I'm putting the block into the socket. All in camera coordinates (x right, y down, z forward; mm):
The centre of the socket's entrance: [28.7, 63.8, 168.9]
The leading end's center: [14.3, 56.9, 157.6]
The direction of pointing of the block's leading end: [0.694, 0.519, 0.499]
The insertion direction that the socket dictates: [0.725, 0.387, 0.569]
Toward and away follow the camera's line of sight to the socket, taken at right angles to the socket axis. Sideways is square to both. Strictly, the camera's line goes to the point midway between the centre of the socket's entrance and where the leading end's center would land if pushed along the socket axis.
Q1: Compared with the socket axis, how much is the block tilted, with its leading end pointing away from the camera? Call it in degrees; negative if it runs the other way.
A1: -1

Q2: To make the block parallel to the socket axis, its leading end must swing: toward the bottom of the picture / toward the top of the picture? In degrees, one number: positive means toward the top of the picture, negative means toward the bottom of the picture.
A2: 9

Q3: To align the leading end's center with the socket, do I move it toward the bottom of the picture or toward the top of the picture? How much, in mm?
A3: 0.7 mm up
